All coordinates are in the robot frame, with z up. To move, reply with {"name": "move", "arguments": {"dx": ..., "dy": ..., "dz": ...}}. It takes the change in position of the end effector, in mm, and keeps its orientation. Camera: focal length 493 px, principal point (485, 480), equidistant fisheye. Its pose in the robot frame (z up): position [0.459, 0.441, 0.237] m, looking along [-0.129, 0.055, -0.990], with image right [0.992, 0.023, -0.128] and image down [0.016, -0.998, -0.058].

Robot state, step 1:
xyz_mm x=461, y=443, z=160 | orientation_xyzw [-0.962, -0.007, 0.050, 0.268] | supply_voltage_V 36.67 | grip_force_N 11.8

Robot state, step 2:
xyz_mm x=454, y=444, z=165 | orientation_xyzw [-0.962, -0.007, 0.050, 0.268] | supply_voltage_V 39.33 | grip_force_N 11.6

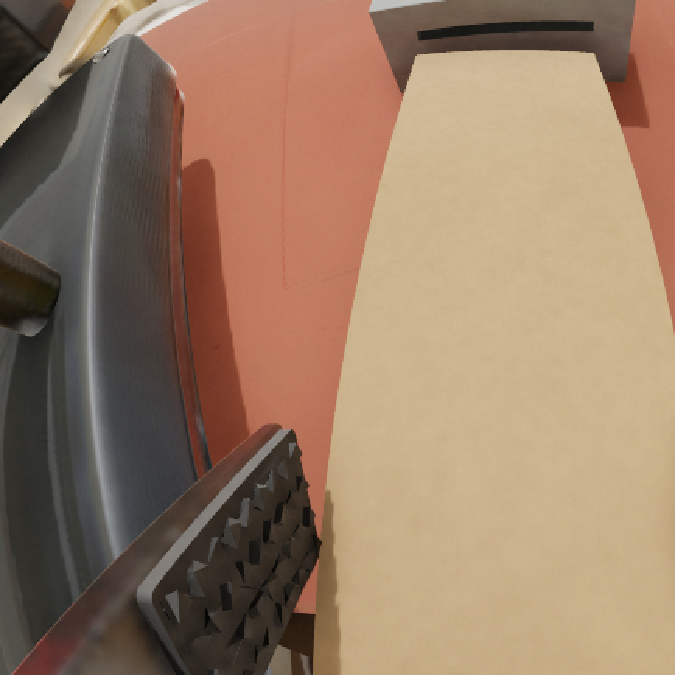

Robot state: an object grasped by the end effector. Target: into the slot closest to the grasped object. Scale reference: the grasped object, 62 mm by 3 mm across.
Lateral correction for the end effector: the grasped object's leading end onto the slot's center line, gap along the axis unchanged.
{"name": "move", "arguments": {"dx": 0, "dy": 0, "dz": 3}}

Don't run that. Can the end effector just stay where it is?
{"name": "move", "arguments": {"dx": 0, "dy": 0, "dz": 0}}

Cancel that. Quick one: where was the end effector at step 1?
x=461, y=443, z=160
